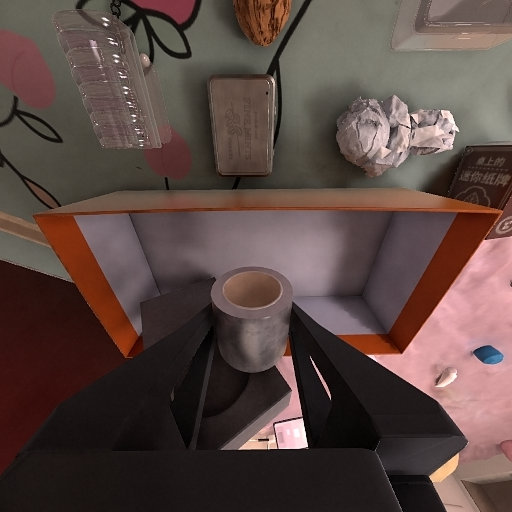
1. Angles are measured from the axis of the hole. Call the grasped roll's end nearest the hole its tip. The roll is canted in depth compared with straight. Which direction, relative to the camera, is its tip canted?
Toward the camera
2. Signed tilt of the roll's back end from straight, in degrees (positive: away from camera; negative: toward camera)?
+3°
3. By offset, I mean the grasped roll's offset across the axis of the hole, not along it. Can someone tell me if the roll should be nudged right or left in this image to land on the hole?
It should be nudged left.
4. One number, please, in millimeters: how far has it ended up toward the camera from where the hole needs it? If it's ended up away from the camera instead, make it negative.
-6.2 mm
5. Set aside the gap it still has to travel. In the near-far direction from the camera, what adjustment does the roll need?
Move it nearer the camera.
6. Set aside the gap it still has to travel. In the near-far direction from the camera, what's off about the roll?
It's too far from the camera.
